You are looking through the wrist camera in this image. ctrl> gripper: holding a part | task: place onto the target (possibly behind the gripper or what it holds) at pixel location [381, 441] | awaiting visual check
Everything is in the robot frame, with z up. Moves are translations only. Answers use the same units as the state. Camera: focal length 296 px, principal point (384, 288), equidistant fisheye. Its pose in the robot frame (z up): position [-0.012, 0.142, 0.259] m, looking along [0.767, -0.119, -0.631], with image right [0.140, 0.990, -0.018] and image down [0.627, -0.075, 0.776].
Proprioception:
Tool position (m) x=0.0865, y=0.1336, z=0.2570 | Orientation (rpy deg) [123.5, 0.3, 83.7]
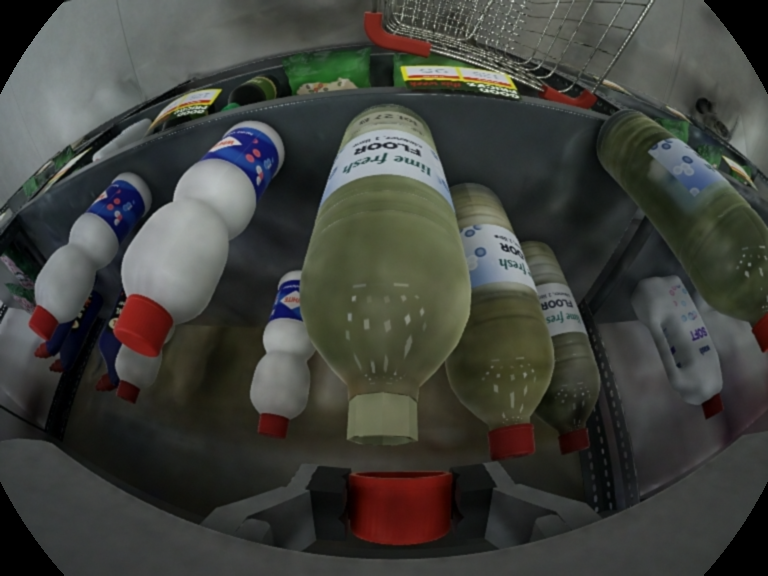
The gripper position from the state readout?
x=0.0865, y=0.1336, z=0.2570
